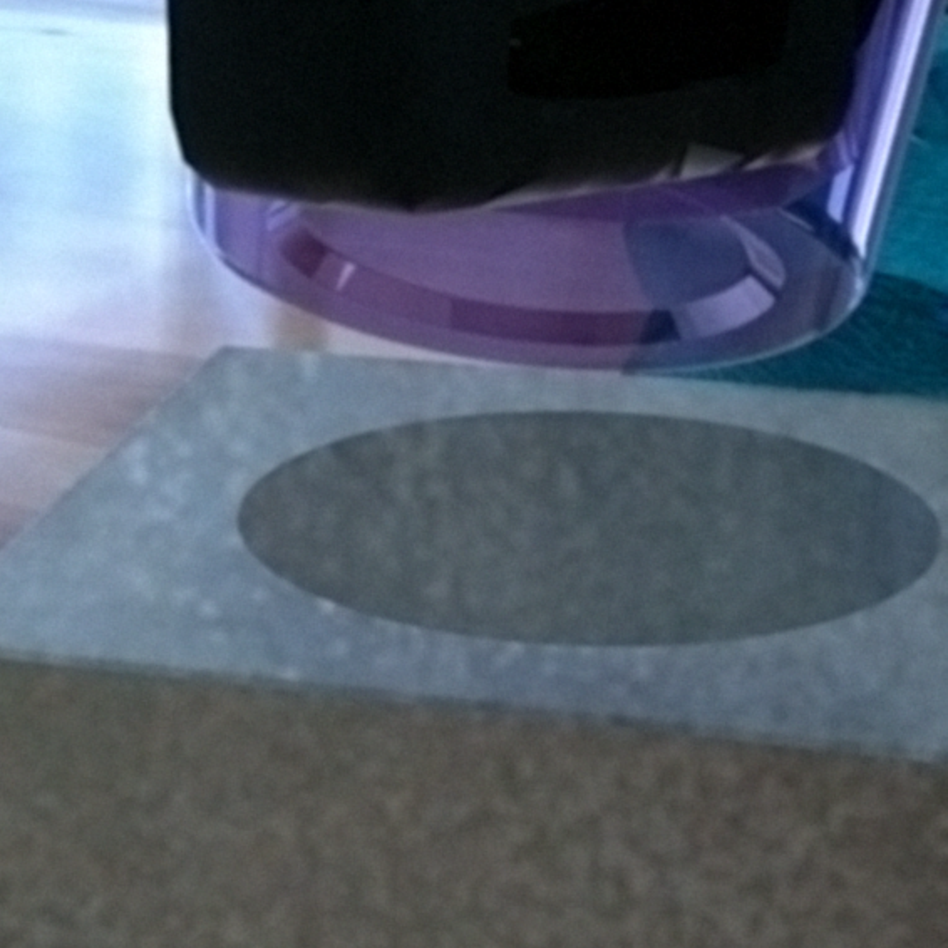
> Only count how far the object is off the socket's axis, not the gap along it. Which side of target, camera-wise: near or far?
Near.
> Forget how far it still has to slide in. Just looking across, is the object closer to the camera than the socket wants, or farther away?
closer
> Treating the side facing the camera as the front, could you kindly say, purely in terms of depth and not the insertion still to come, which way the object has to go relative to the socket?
Toward the back
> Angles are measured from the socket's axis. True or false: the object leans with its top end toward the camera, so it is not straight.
True
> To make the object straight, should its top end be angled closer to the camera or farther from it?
It should be angled farther from the camera.
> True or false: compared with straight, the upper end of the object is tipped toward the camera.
True
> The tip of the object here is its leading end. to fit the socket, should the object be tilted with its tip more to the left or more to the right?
right
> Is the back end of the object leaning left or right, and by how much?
Right, 6.1°
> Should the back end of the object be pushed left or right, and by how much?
Left, 6.1°
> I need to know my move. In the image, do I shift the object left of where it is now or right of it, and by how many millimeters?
Right of it, 6 mm
